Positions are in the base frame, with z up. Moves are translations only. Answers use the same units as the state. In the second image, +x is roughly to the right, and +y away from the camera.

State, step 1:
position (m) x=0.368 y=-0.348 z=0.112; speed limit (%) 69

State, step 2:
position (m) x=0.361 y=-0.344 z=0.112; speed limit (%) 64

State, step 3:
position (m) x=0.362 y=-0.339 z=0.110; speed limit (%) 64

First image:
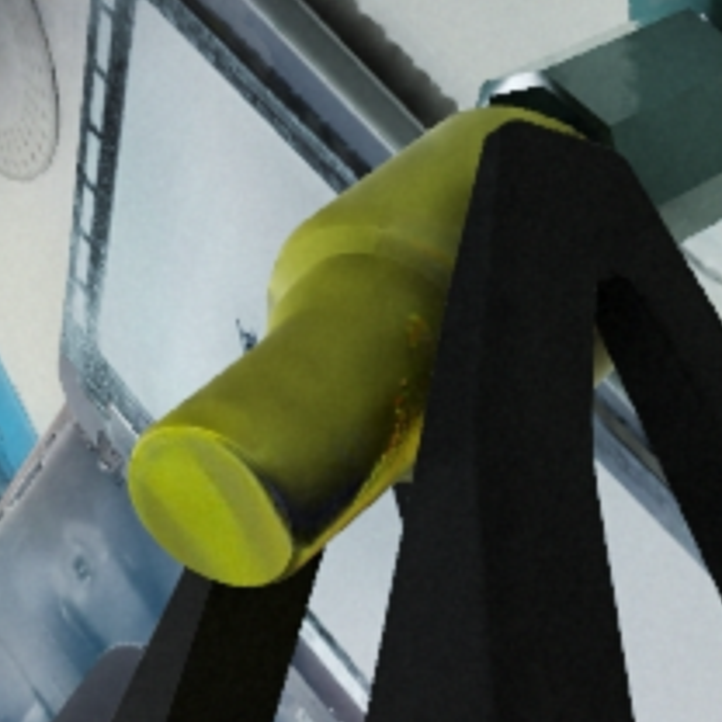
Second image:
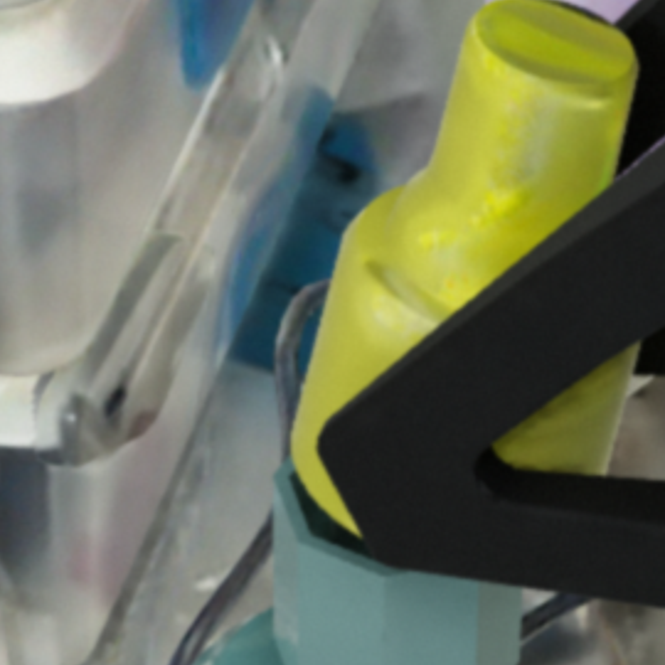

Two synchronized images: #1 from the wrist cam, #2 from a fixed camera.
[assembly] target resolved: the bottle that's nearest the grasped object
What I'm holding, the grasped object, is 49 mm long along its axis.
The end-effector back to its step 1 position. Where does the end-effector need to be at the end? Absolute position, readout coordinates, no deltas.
x=0.368 y=-0.348 z=0.112
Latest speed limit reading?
64%
